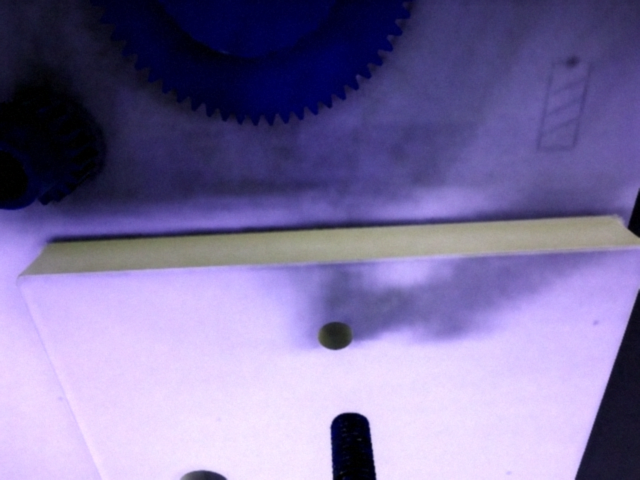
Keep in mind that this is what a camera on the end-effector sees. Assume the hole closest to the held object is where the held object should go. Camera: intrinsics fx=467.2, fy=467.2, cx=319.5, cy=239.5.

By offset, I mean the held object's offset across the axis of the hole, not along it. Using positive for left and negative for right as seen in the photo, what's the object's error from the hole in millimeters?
-2 mm
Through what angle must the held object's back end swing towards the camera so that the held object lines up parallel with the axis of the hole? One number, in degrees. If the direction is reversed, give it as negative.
0
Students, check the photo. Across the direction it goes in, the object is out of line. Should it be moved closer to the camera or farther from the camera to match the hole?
Closer
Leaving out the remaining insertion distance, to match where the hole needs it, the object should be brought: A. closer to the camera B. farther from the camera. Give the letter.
A
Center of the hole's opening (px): (335, 336)
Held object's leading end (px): (349, 423)
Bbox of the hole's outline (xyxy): [318, 322, 352, 349]
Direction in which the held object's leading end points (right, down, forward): [0.00, -0.48, 0.88]
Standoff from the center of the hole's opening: 25 mm
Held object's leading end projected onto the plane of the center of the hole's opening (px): (342, 344)
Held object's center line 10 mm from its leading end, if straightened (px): (353, 466)
